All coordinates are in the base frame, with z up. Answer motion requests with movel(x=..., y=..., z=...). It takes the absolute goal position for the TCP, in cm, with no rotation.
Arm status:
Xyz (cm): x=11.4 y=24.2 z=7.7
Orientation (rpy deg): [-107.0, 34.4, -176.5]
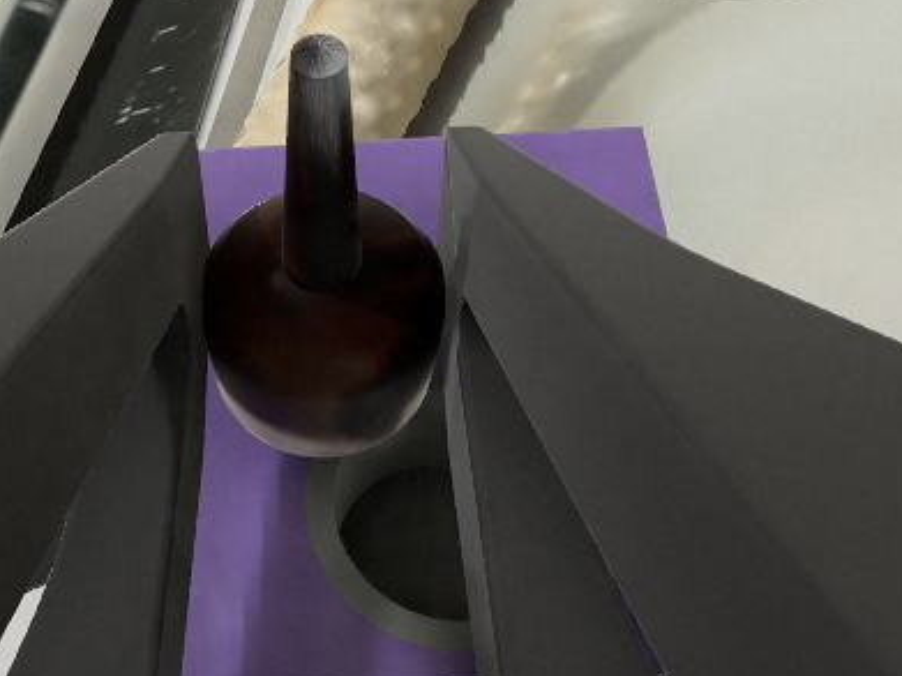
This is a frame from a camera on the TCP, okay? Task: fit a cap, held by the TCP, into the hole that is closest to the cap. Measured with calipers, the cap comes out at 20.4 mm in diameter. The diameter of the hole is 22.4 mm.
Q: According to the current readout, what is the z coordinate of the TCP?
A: 7.7
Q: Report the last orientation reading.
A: [-107.0, 34.4, -176.5]
